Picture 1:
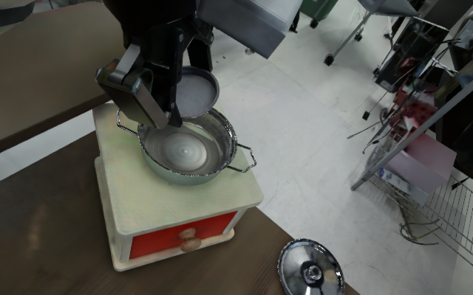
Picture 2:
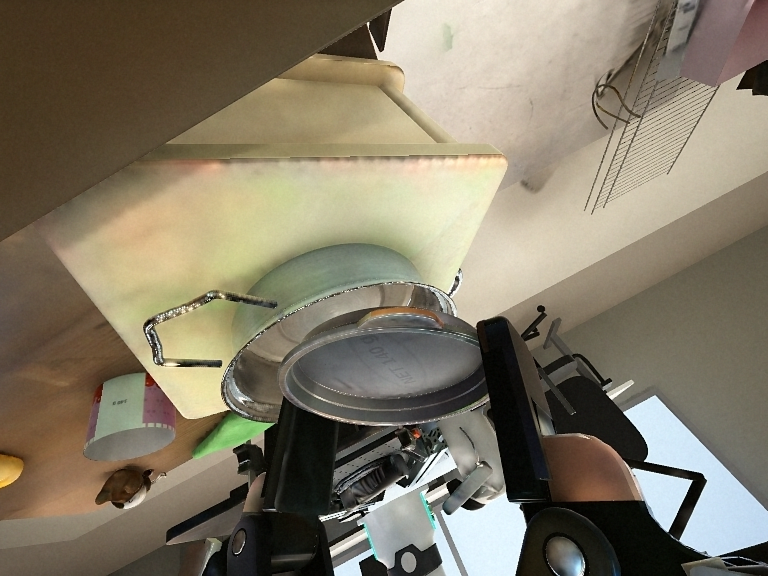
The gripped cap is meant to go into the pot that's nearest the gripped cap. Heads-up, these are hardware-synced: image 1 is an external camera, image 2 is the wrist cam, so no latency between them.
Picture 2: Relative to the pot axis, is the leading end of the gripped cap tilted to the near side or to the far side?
far side

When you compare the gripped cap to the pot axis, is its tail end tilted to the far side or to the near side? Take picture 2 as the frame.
near side

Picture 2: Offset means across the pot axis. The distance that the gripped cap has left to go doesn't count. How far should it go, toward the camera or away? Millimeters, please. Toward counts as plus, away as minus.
-31 mm

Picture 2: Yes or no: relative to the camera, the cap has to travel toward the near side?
No

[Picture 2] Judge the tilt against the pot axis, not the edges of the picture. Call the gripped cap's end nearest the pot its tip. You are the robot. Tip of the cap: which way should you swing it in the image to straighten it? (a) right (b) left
b

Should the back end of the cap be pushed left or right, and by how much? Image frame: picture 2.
Right, 20°

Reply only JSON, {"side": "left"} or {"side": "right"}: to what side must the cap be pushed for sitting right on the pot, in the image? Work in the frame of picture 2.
{"side": "left"}

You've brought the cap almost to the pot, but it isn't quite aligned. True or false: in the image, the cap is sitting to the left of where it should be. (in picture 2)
False

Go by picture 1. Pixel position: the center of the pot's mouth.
(190, 133)

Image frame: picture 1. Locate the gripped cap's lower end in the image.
(186, 96)

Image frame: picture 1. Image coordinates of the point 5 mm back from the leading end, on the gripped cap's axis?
(186, 92)

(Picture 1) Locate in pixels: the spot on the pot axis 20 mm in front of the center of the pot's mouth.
(194, 120)

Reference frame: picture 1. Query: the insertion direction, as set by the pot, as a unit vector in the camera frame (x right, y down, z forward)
[-0.32, 0.60, 0.73]

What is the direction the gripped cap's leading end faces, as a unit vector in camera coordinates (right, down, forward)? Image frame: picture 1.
[0.00, 0.50, 0.87]

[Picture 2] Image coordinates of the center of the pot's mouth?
(353, 364)

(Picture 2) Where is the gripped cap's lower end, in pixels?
(391, 361)

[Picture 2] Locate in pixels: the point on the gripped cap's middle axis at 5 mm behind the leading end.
(392, 376)

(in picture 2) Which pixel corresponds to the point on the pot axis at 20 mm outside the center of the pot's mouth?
(369, 409)

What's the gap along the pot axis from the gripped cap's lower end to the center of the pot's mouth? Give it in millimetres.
19 mm

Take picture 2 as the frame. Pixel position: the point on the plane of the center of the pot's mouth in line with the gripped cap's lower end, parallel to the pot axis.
(370, 315)

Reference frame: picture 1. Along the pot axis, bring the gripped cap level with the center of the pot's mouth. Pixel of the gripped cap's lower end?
(183, 109)
